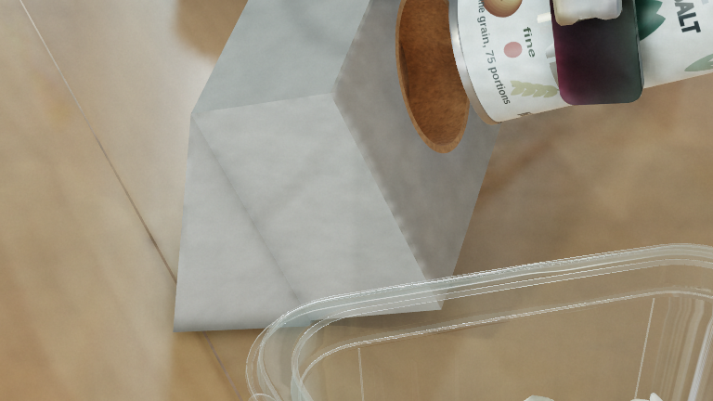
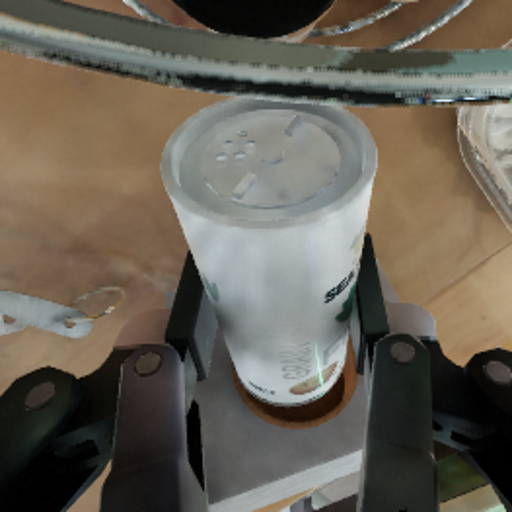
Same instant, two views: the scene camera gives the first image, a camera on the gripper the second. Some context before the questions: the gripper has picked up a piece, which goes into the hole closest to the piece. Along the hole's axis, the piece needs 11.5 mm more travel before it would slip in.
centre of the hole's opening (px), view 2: (296, 359)
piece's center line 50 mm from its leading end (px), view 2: (282, 268)
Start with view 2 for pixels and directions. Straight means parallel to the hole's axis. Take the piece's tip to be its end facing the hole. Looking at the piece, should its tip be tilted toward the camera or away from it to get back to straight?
toward
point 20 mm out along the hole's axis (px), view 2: (302, 334)
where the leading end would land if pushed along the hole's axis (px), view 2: (287, 360)
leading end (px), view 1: (474, 53)
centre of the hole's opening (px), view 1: (434, 66)
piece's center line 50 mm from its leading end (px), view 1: (646, 11)
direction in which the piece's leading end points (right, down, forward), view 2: [-0.01, 0.66, 0.75]
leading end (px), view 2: (289, 347)
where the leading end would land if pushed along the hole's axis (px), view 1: (437, 59)
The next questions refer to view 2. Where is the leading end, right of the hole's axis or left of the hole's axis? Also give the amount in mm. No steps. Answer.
left, 3 mm
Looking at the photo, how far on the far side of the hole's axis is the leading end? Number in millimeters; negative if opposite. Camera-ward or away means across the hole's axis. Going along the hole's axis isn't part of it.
-1
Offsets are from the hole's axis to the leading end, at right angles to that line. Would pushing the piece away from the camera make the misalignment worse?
No
